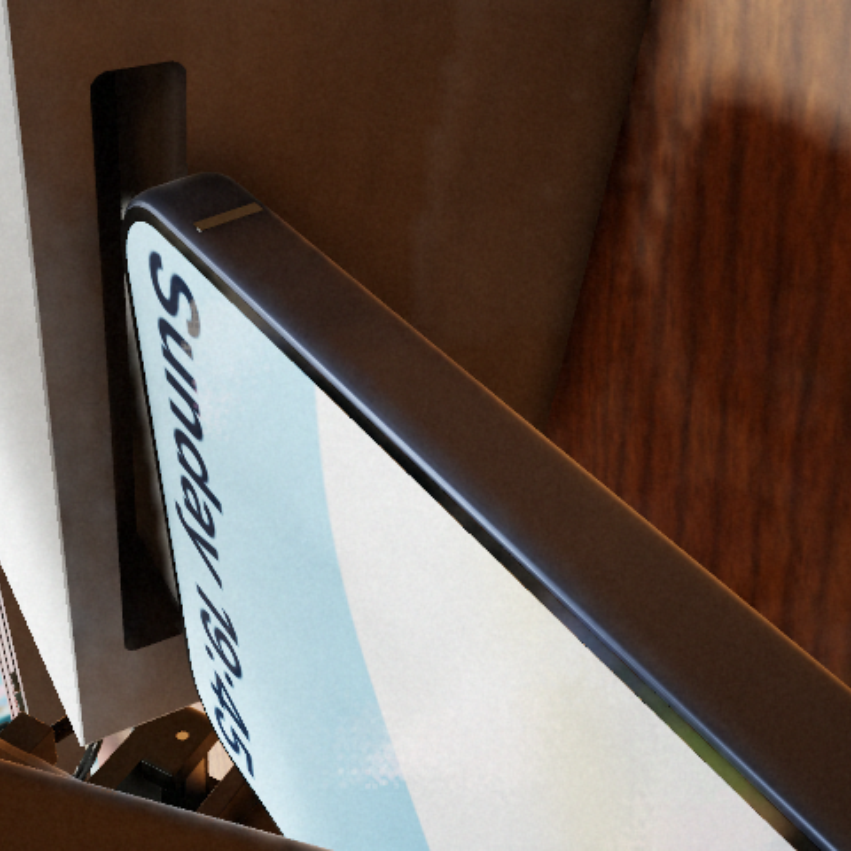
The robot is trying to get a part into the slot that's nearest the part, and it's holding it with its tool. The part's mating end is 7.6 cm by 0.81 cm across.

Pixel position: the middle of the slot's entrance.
[149, 410]
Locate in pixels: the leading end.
[189, 468]
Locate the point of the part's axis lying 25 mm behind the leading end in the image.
[311, 617]
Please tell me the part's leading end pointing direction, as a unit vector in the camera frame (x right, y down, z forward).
[-0.52, -0.53, 0.67]
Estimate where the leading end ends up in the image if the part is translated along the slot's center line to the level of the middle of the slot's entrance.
[172, 442]
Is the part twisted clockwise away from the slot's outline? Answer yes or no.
No
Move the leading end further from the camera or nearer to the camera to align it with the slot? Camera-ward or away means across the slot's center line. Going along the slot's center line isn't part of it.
Nearer
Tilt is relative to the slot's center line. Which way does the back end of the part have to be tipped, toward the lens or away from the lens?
Away from the lens
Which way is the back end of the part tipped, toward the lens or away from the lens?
Toward the lens
